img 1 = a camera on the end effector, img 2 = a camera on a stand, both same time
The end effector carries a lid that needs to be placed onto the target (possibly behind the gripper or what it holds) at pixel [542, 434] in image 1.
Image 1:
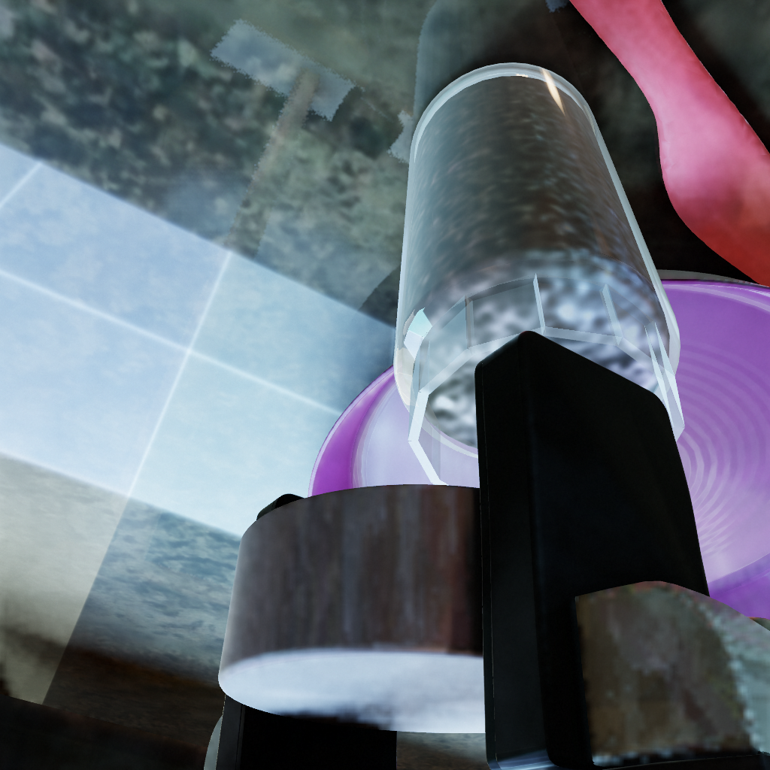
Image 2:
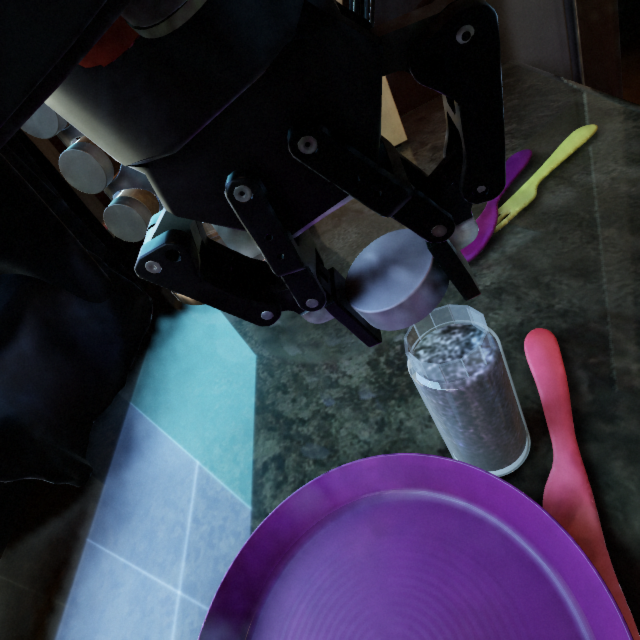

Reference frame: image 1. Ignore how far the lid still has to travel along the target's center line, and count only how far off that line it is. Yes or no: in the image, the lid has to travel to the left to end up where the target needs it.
No
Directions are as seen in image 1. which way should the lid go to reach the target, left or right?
right
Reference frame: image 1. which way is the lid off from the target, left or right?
left
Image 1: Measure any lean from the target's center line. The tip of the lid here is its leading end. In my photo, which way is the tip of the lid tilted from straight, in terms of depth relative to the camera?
Toward the camera
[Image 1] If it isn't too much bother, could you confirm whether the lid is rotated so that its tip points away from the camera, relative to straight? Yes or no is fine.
No
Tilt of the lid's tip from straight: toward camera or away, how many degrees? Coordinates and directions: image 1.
Toward, 14°
